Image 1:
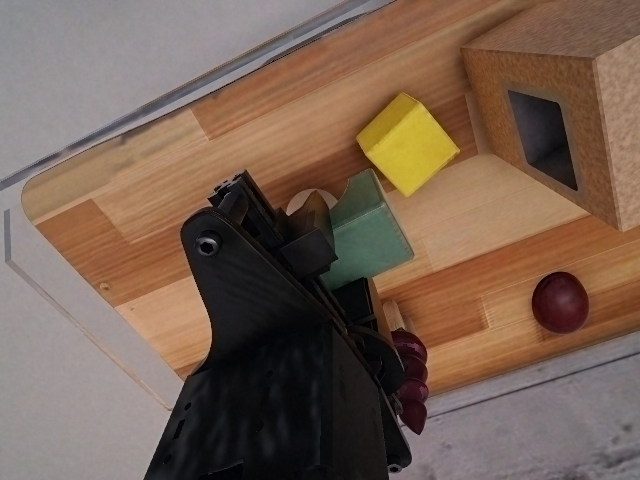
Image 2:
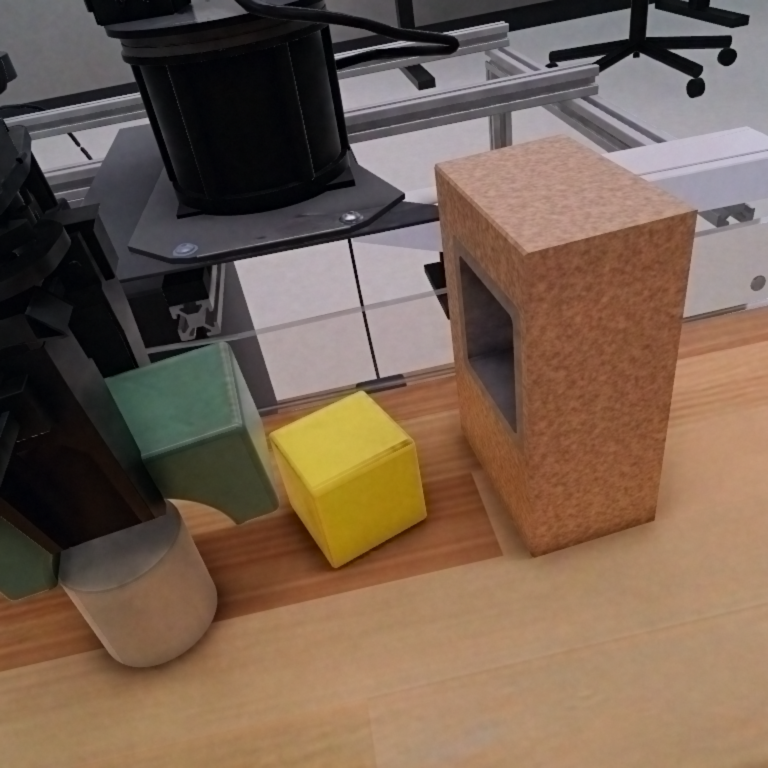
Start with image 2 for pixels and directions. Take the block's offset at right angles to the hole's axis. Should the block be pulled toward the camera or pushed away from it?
pulled
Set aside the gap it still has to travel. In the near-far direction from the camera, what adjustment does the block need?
Move it nearer the camera.
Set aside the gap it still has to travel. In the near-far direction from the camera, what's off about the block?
It's too far from the camera.
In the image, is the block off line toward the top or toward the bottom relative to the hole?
Toward the bottom
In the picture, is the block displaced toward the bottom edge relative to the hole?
Yes
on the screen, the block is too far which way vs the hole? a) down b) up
a
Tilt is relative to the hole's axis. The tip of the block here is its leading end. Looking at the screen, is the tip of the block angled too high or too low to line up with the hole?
Too high
